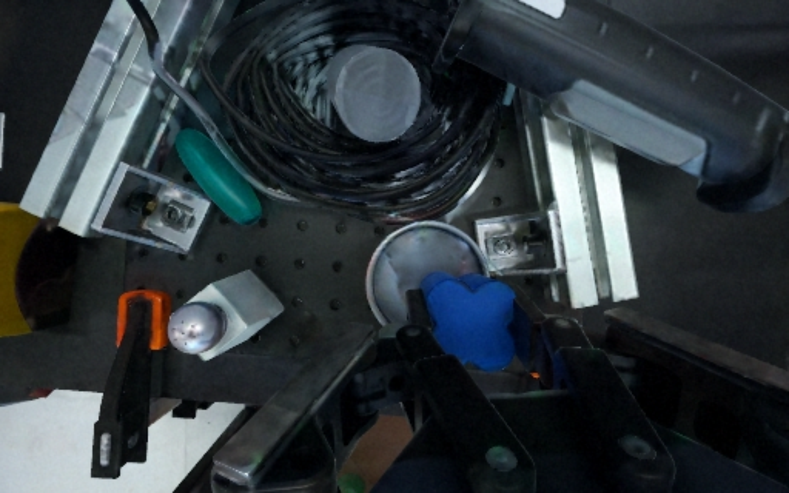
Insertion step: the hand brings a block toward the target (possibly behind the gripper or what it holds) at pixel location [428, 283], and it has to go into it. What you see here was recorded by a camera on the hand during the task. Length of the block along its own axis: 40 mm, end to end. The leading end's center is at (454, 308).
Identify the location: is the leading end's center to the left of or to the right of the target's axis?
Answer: right
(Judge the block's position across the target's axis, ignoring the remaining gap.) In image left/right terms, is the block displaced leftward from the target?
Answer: No
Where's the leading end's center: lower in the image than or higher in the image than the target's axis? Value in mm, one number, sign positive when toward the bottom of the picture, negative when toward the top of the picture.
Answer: 12.4
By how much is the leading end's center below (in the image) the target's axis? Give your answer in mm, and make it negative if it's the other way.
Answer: 12.4
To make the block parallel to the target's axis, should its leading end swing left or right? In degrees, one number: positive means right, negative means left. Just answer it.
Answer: -0.4
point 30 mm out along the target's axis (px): (436, 291)
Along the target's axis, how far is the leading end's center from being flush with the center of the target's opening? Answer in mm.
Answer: Hard to tell from nearly end-on: roughly 0 to 10 mm. A look from the side would help.
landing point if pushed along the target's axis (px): (452, 306)
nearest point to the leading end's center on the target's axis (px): (429, 284)
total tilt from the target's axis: 1.0°
